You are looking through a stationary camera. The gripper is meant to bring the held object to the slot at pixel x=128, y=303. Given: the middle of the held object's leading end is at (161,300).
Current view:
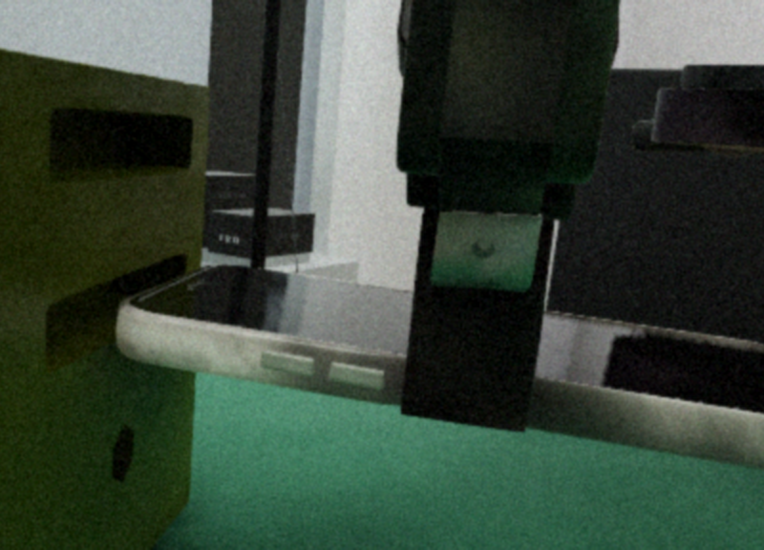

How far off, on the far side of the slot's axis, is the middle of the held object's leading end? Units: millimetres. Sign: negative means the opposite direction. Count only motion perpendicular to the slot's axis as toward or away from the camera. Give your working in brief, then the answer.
Leading end at (161,300), slot at (128,303)
Gap along the axis ≈ 2.0 mm
Pushed straight in, it lands at (153,299)
Its miss has a component of 23.9 px away from the camera
Scale that way ≈ 1.56 px/mm
Offset = 23.9 / 1.56 = 15.3 mm
=> +15.3
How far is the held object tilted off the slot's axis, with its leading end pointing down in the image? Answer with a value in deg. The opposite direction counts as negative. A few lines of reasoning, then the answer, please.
Leading end at (161,300)
50 mm back along its center line: (373,335)
If it were straight, that would be at (375,324)
The difference has a component of 11.7 px down in the image
At about 4.52 px/mm, that's 11.7 / 4.52 = 2.6 mm
Its tail end leans asin(2.6 / 50) = 3° that way, so its leading end points up in the image
=> -3
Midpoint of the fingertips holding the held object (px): (464,410)
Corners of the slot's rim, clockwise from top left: (46,304), (186,250), (184,303), (44,380)
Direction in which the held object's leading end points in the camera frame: [-0.97, -0.15, 0.20]
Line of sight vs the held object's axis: 71°
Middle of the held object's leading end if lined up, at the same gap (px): (137,304)
